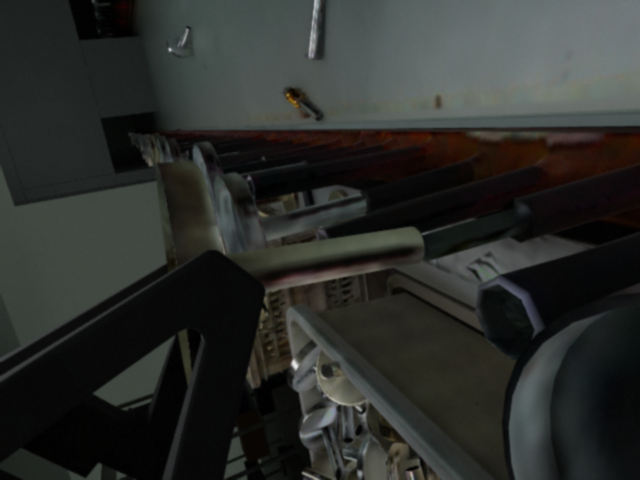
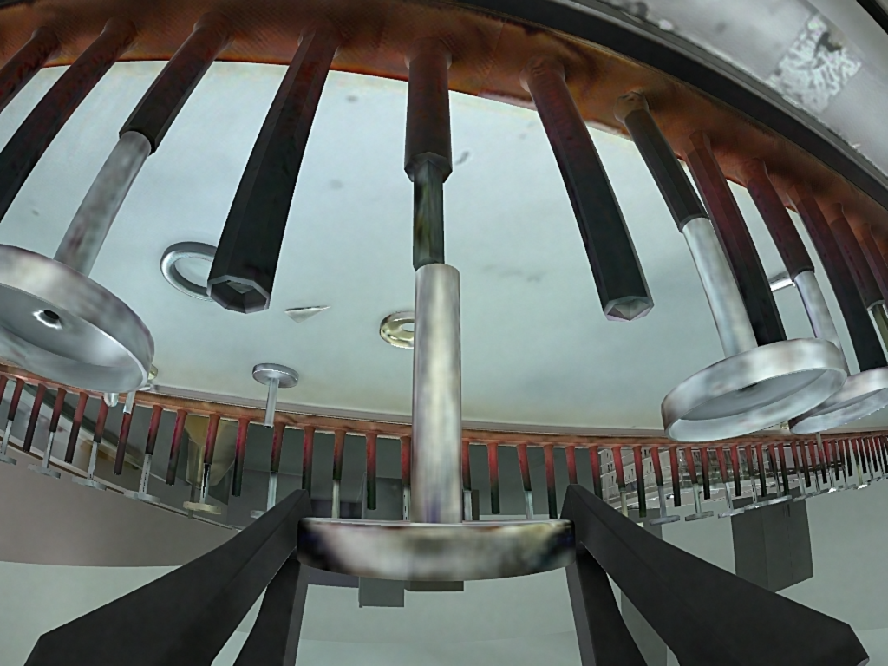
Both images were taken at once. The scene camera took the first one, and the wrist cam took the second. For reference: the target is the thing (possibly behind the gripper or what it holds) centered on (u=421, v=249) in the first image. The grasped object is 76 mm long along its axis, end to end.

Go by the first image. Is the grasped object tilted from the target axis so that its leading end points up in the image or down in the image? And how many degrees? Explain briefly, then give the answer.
Leading end at (413, 245)
50 mm back along its center line: (267, 269)
If it were straight, that would be at (271, 286)
The difference has a component of 16.8 px up in the image
At about 3.45 px/mm, that's 16.8 / 3.45 = 4.9 mm
Its tail end leans asin(4.9 / 50) = 6° that way, so its leading end points down in the image
=> down, 6 deg

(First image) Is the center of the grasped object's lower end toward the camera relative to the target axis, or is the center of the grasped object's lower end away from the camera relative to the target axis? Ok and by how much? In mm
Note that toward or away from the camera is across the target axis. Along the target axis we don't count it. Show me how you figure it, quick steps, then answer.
The first image: leading end at (413, 245), target at (421, 249)
The second image: leading end at (437, 274), target at (428, 268)
Let g be the gap along the axis, d the offset away from the first image's camera, and s the offset downward in the first image
s ≈ -2.1 mm
In the first image it looks 2.0 mm out along the axis: 0.84 g + 0.55 d = 2.0
In the second image it looks 2.6 mm across the axis (right is positive): 0.98 d - 0.21 s = 2.6
Solving: g = 0.9 mm, d = 2.2 mm
=> away, 2.2 mm

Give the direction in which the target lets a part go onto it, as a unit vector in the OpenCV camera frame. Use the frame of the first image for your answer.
[0.90, -0.24, 0.36]

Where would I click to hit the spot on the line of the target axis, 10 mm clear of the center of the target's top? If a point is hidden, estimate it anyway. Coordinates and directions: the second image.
(427, 298)

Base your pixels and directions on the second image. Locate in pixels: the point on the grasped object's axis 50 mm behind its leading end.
(436, 455)

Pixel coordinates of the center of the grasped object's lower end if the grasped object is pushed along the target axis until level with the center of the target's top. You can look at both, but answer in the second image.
(437, 272)

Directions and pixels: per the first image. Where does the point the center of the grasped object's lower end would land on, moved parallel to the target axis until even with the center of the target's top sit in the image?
(415, 244)
